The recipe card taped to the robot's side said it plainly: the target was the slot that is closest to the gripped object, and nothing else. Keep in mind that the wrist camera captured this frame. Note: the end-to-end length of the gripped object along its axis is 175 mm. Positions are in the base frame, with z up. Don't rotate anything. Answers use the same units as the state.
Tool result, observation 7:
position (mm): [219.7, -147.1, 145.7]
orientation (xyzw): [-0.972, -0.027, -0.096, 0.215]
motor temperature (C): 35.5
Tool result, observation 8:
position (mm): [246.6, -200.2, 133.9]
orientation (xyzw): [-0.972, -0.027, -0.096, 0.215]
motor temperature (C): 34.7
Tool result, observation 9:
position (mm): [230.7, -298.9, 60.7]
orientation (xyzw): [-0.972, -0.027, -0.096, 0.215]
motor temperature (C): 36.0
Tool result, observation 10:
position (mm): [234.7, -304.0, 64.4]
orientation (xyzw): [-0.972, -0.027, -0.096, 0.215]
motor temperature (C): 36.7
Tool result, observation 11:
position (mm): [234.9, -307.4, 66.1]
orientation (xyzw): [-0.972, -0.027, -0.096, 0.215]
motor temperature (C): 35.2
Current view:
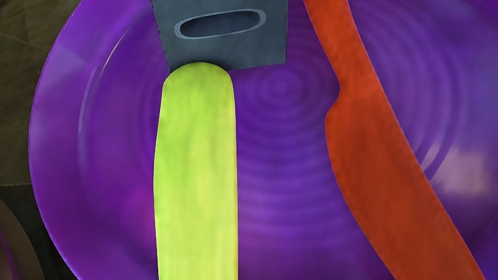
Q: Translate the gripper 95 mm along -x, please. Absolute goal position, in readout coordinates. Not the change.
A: [139.9, -307.4, 66.1]
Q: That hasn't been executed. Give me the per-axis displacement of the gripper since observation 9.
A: [4.2, -8.5, 5.4]
